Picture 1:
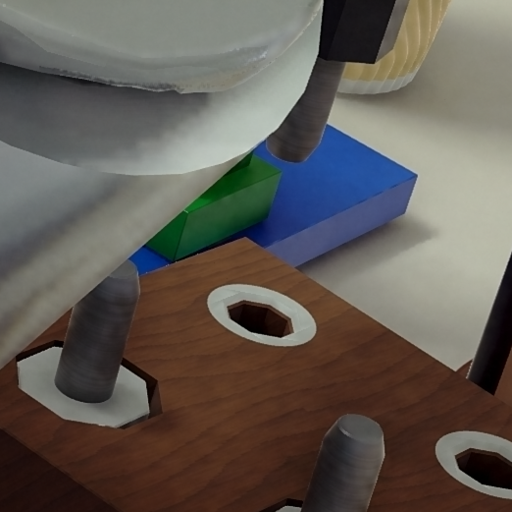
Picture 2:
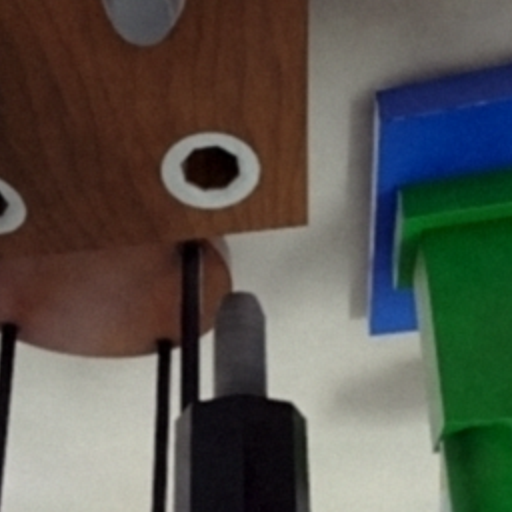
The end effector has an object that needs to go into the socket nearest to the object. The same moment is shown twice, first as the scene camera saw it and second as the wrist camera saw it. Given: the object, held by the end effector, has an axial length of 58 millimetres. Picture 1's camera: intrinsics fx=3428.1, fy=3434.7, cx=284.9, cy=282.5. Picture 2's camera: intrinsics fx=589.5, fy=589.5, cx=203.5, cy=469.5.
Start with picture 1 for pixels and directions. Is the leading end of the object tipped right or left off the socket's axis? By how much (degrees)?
left, 1°
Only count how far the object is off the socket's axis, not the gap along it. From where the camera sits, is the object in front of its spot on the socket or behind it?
behind
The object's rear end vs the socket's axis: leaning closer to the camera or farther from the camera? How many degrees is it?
0°
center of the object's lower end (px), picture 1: (286, 153)
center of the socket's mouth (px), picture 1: (261, 315)
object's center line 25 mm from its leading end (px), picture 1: (327, 27)
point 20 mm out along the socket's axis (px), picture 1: (292, 218)
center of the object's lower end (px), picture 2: (239, 300)
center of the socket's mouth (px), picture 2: (210, 173)
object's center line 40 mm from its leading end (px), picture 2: (241, 505)
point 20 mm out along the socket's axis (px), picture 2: (210, 256)
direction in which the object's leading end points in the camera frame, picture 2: [0.01, -0.96, 0.27]
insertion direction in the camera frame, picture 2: [0.00, -0.96, 0.28]
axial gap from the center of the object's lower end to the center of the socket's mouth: 30 mm
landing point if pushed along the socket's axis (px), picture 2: (237, 171)
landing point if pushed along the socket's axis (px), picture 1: (239, 299)
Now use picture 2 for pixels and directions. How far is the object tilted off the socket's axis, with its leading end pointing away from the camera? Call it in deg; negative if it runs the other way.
-1
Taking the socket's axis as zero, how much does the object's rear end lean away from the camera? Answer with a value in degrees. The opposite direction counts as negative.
1
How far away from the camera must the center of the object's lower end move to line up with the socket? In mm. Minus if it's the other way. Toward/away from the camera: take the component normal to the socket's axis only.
0
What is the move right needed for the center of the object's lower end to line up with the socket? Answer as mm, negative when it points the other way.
-5
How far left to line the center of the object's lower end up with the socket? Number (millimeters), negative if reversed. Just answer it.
5
